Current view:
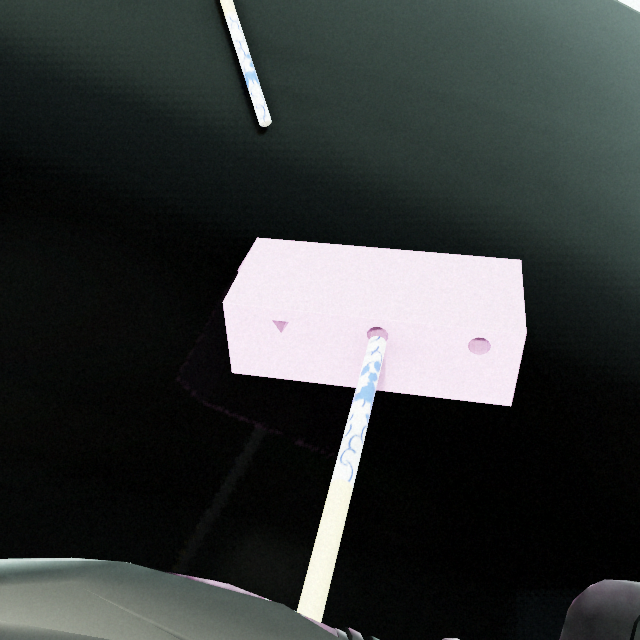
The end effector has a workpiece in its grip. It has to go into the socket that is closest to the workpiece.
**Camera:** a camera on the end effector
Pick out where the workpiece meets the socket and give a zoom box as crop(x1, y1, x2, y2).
crop(340, 310, 440, 410)
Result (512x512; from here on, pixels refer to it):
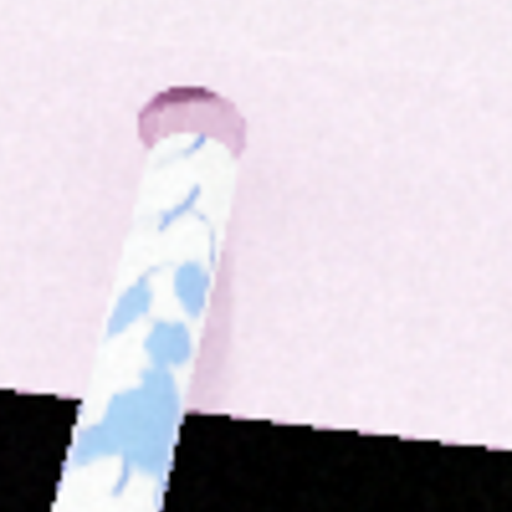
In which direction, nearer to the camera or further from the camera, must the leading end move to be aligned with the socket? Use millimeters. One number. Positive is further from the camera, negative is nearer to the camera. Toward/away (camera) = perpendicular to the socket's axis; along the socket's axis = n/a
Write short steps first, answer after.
Leading end at (194, 162), socket at (192, 130)
Gap along the axis ≈ 1.2 mm
Pushed straight in, it lands at (195, 153)
Its miss has a component of 21.9 px further from the camera
Scale that way ≈ 9.86 px/mm
Offset = 21.9 / 9.86 = 2.2 mm
So: -2.2
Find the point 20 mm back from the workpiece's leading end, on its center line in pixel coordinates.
(152, 327)
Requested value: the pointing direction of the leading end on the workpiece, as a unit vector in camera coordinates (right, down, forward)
[0.22, -0.59, 0.78]
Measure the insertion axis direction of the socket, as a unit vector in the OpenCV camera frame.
[0.19, -0.59, 0.78]
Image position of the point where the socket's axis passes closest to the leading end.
(190, 139)
